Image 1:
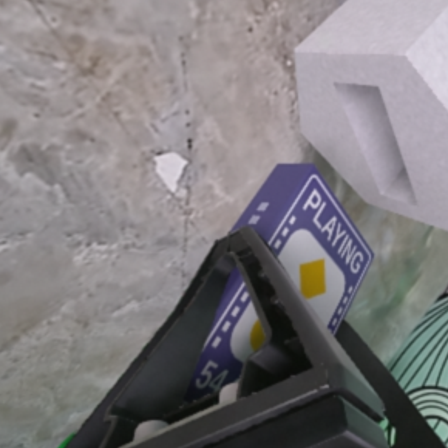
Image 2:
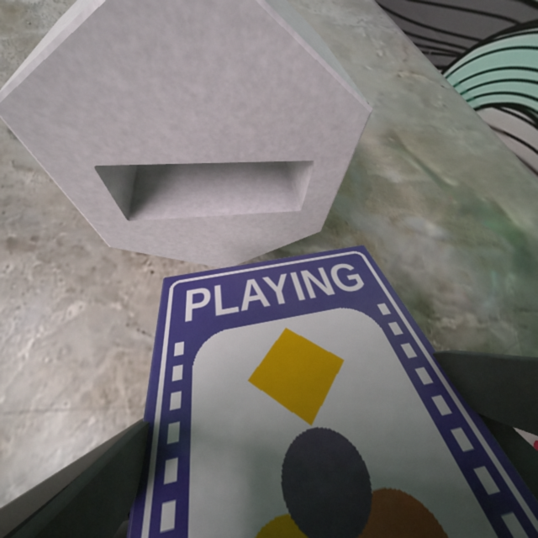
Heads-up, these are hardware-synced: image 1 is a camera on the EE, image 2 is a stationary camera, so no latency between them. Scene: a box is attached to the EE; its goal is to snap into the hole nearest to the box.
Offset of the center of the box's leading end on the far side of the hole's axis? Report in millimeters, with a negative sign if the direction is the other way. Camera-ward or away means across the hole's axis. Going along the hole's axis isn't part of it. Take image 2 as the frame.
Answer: +13.6
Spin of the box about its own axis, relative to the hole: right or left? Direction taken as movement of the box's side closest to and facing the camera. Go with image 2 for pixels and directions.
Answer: Left
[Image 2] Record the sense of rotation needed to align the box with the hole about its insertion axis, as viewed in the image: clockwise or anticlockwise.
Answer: clockwise
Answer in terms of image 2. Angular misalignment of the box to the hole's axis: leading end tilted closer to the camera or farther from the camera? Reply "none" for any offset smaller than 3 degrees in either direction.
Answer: Farther
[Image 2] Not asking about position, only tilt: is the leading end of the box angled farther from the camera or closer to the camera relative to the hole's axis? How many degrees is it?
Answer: 12 degrees farther
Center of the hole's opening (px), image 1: [379, 150]
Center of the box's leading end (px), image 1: [330, 212]
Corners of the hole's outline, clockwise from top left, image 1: [332, 82], [378, 86], [418, 206], [380, 194]
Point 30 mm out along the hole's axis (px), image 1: [335, 202]
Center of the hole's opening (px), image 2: [216, 192]
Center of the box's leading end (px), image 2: [268, 279]
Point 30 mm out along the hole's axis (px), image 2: [221, 271]
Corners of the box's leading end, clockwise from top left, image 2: [162, 276], [364, 243], [350, 282], [183, 312]
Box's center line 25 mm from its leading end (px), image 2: [287, 354]
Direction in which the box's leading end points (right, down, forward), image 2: [-0.19, -0.73, 0.65]
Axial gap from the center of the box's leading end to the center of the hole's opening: 27.5 mm
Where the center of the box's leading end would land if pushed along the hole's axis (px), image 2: [257, 216]
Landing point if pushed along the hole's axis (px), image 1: [367, 168]
